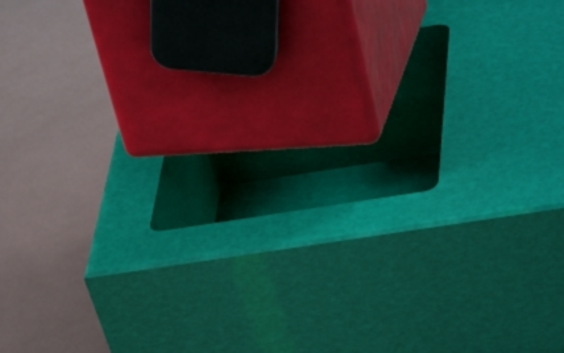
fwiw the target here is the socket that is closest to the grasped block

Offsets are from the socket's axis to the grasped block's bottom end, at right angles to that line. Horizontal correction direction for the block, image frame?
right
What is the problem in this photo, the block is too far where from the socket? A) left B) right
A
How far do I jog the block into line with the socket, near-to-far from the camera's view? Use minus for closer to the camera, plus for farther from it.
-3 mm
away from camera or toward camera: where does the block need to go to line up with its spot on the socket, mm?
toward camera, 3 mm
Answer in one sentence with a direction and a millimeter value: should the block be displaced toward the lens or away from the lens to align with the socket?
It should be displaced 3 mm toward the lens.
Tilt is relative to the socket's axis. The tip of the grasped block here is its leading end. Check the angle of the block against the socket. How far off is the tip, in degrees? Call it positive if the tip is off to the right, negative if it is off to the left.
-2.6°
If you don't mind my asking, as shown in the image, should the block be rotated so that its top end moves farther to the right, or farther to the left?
Its top end should move 2.6° farther to the left.
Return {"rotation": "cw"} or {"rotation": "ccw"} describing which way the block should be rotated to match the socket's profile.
{"rotation": "ccw"}
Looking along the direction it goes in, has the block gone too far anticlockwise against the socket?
No
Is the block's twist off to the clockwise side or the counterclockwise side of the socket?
clockwise
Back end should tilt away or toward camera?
toward
